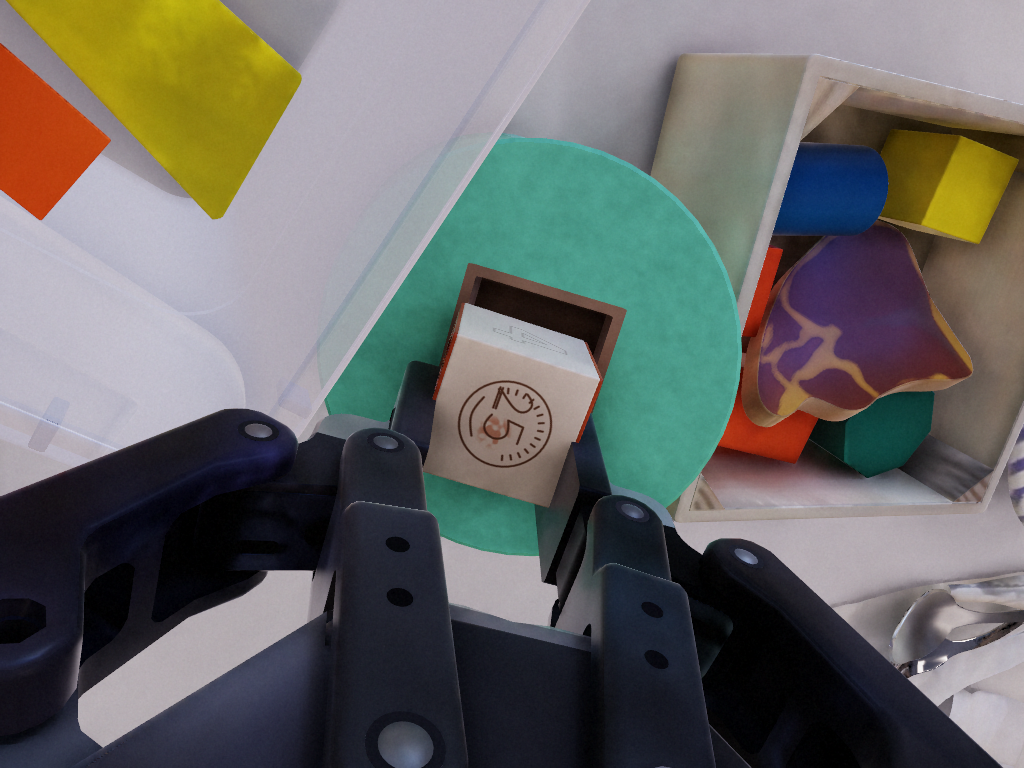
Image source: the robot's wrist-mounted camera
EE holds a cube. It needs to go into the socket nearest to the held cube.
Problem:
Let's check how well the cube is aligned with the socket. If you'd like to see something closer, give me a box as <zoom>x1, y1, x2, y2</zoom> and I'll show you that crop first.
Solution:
<zoom>300, 160, 700, 560</zoom>
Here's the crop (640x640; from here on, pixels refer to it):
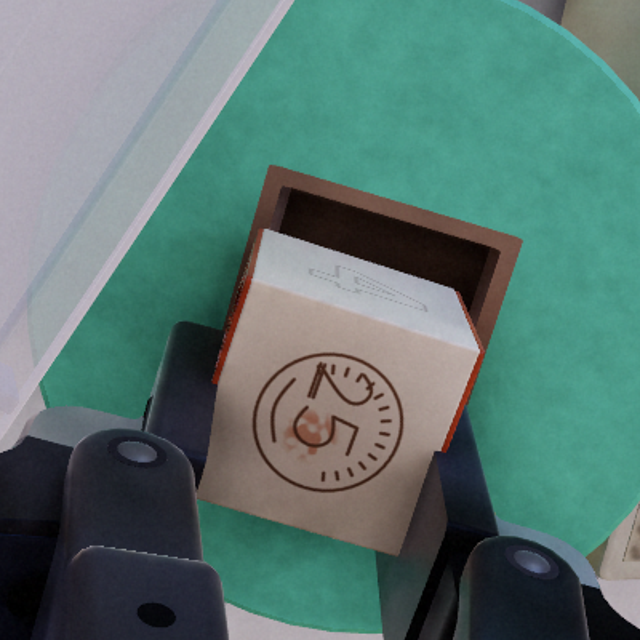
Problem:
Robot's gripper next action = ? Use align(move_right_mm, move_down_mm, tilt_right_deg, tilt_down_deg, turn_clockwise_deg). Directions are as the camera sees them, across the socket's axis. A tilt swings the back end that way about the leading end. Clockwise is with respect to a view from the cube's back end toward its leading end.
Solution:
align(4.4, -4.0, -6, -5, -3)
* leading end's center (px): (327,351)
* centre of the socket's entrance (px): (359,320)
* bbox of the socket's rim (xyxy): [223, 184, 501, 452]
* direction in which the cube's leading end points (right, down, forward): [-0.03, -0.30, 0.95]
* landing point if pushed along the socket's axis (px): (328,347)
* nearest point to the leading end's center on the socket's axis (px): (358,324)
